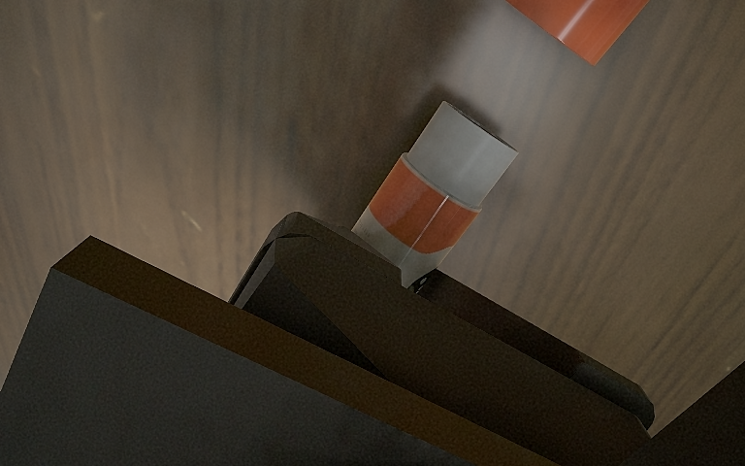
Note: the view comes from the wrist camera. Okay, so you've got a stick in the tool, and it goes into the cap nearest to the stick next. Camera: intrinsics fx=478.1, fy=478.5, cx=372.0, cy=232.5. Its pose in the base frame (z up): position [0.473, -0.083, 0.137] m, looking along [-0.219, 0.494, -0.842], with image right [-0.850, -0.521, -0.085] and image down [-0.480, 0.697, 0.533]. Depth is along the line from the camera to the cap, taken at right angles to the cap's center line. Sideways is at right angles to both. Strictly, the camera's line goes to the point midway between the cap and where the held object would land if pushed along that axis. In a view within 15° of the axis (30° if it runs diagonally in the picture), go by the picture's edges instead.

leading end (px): (481, 126)
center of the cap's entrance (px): (547, 31)
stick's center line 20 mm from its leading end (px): (437, 187)
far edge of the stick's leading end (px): (482, 125)
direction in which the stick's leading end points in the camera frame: [0.53, -0.78, -0.33]
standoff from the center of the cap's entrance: 26.8 mm
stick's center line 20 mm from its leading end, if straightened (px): (437, 182)
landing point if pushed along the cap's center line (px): (552, 35)
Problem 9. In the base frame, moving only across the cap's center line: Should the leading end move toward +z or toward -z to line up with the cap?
+z
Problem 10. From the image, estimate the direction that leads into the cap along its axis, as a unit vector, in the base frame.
[0.00, -1.00, 0.00]
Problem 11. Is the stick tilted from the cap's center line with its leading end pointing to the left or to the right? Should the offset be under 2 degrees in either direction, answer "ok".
left
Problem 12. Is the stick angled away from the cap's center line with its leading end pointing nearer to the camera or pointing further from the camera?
further
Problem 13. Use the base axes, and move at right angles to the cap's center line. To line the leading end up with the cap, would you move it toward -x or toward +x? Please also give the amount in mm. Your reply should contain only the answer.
2.1 mm +x
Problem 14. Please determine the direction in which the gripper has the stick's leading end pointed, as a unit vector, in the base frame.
[-0.01, -0.98, -0.18]
